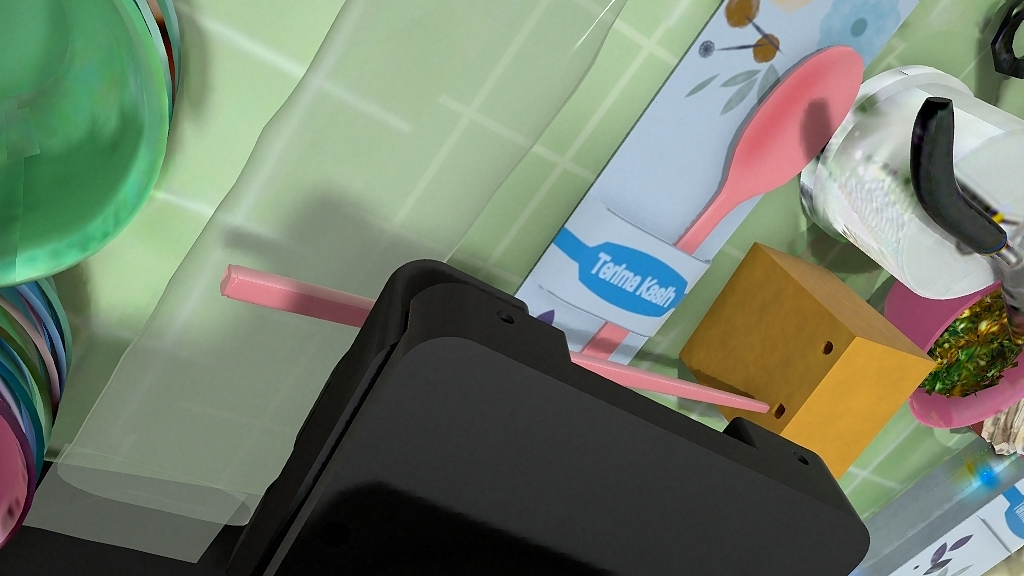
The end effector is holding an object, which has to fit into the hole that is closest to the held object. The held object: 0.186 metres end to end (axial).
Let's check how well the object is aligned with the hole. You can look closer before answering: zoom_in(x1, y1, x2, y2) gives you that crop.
zoom_in(690, 340, 820, 470)
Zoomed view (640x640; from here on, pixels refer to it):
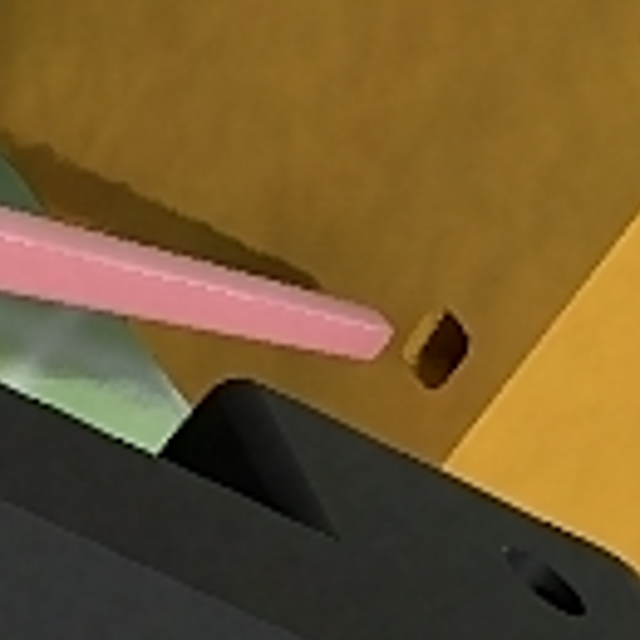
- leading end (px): [369, 334]
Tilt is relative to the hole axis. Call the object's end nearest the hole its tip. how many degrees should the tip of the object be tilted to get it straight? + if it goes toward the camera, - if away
+8°
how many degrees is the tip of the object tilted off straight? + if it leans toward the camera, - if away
-8°
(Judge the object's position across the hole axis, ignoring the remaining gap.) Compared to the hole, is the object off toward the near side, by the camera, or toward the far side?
Toward the far side, 3 mm.
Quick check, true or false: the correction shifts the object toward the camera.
True
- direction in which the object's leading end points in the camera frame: [0.79, 0.23, 0.57]
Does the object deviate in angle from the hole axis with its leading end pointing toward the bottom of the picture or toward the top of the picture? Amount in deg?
0°
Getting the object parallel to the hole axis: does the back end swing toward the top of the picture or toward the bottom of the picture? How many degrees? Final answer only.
0°
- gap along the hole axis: 0.3 cm
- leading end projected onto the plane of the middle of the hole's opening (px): [398, 341]
